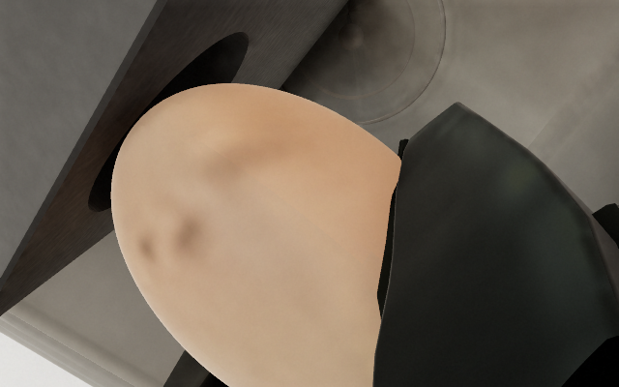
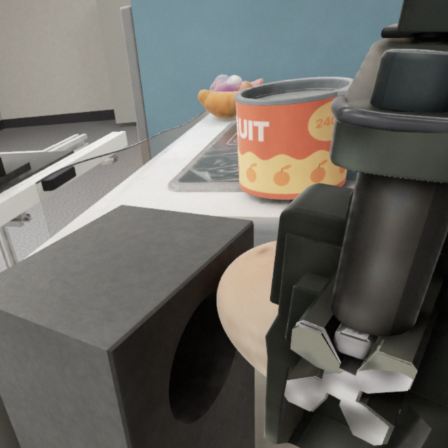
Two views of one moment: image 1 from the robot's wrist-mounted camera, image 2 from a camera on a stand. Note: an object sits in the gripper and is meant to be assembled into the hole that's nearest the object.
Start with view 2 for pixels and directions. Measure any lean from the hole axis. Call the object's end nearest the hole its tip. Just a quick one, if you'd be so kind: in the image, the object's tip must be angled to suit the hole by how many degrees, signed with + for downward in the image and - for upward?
+8°
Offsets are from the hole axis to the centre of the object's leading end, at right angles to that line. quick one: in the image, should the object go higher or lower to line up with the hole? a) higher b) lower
b
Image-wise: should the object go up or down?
Down
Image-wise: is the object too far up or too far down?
Too far up
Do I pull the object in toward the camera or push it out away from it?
Push it out away from the camera, 4.6 mm.
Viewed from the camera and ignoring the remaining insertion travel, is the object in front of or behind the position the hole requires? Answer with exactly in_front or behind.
in_front
